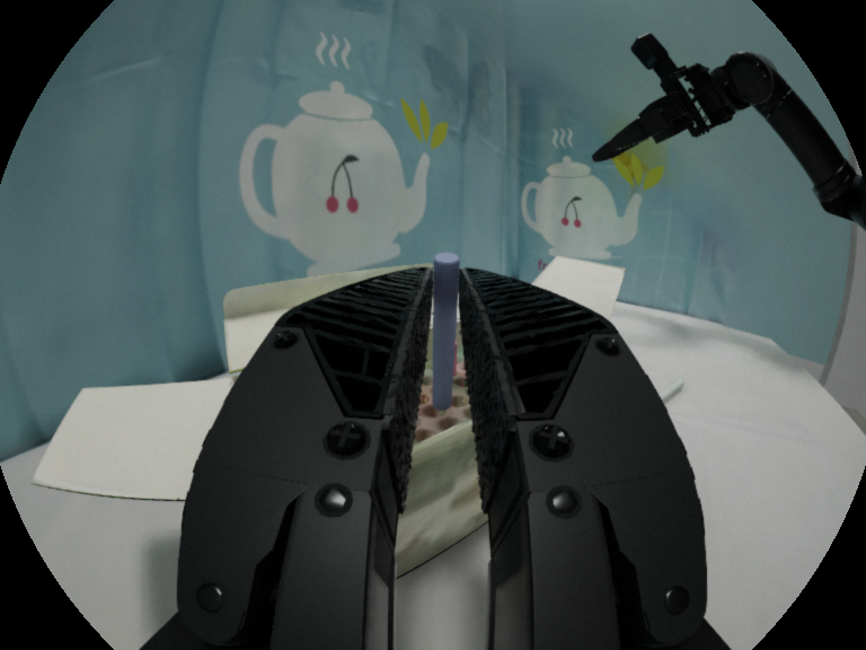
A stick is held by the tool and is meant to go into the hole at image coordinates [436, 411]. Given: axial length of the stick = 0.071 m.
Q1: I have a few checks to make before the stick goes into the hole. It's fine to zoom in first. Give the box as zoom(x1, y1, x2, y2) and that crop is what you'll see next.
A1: zoom(380, 330, 500, 450)
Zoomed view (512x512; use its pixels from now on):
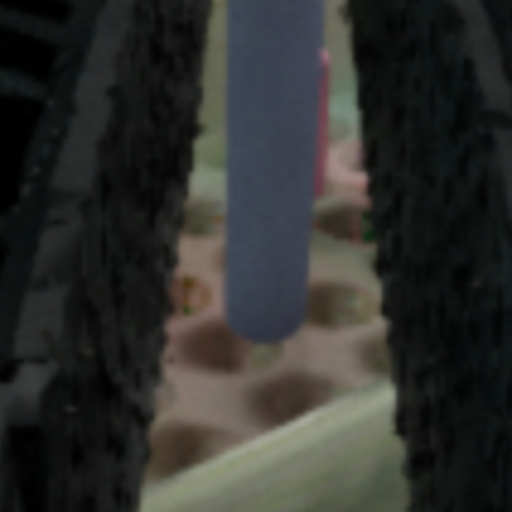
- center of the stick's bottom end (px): (265, 311)
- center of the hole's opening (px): (242, 348)
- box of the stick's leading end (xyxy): [224, 280, 305, 343]
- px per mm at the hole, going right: 9.7
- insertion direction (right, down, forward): [-0.01, 0.95, 0.32]
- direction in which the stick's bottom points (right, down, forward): [0.00, 0.78, 0.62]
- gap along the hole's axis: 2.2 mm
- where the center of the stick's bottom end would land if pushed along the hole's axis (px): (264, 328)
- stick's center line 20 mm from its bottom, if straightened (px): (269, 141)
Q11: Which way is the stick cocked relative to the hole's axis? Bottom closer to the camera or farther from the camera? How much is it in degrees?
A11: 20° farther
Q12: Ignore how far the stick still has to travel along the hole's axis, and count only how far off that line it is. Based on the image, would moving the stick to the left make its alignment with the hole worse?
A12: No
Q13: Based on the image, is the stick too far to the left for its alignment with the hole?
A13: No
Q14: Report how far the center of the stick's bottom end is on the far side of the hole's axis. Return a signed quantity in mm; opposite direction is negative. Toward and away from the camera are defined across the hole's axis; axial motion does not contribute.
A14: +3.8
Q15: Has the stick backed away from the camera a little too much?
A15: Yes
